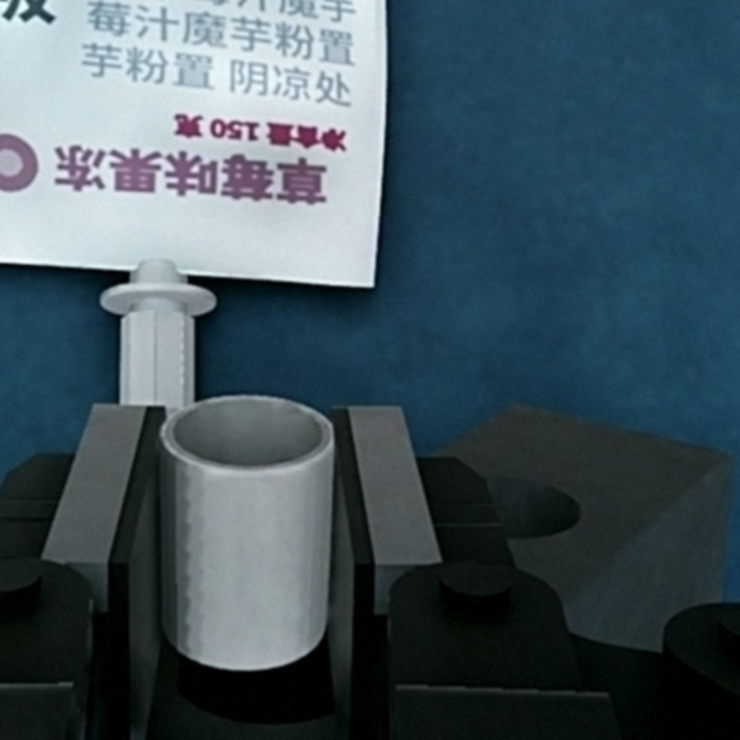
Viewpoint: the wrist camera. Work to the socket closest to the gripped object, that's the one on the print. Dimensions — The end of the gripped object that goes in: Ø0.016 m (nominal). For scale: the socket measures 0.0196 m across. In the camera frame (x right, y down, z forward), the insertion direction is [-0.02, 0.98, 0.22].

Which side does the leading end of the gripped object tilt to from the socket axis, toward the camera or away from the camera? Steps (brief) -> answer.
If it were straight, the gripped object would be seen about 63° from end-on
It's seen about 57° from end-on
Its rear end leans 63 - 57 = 6° toward the camera, so its leading end points away from the camera
Final answer: Away

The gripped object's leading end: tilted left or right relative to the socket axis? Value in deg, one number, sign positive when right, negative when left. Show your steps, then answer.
Leading end at [244, 625]
20 mm back along its center line: [248, 435]
If it were straight, that would be at [248, 427]
The difference has a component of 0.3 px right
At about 10.8 px/mm, that's 0.3 / 10.8 = 0.0 mm
Its rear end leans asin(0.0 / 20) = 0° that way
Final answer: 0

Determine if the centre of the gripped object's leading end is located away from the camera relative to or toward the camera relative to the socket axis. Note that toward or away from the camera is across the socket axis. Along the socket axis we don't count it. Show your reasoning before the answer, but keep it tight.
Leading end at [244, 625], socket at [269, 672]
Gap along the axis ≈ 9.6 mm
Pushed straight in, it lands at [242, 715]
Its miss has a component of 43.5 px toward the camera
Scale that way ≈ 5.18 px/mm
Offset = 43.5 / 5.18 = 8.4 mm
Final answer: Toward

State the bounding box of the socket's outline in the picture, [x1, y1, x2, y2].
[172, 626, 365, 724]

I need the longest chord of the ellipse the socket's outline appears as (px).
193 px

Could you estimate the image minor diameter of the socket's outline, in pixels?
97 px

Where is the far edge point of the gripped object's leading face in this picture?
[245, 581]

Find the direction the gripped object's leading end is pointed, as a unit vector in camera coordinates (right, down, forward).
[-0.03, 0.95, 0.30]

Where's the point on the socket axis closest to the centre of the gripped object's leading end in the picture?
[271, 585]
